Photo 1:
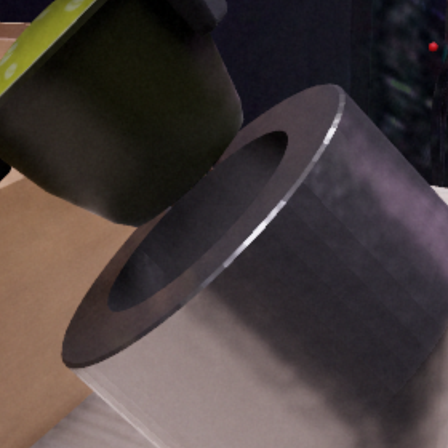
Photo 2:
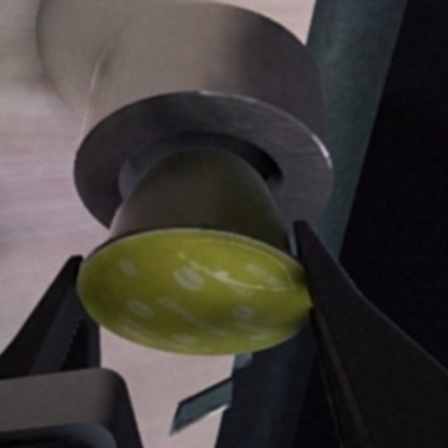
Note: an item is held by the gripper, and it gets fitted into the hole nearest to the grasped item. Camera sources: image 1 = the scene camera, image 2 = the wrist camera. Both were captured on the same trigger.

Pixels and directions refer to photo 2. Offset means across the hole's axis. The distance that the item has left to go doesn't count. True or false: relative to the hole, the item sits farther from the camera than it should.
False
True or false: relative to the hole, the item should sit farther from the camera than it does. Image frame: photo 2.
True
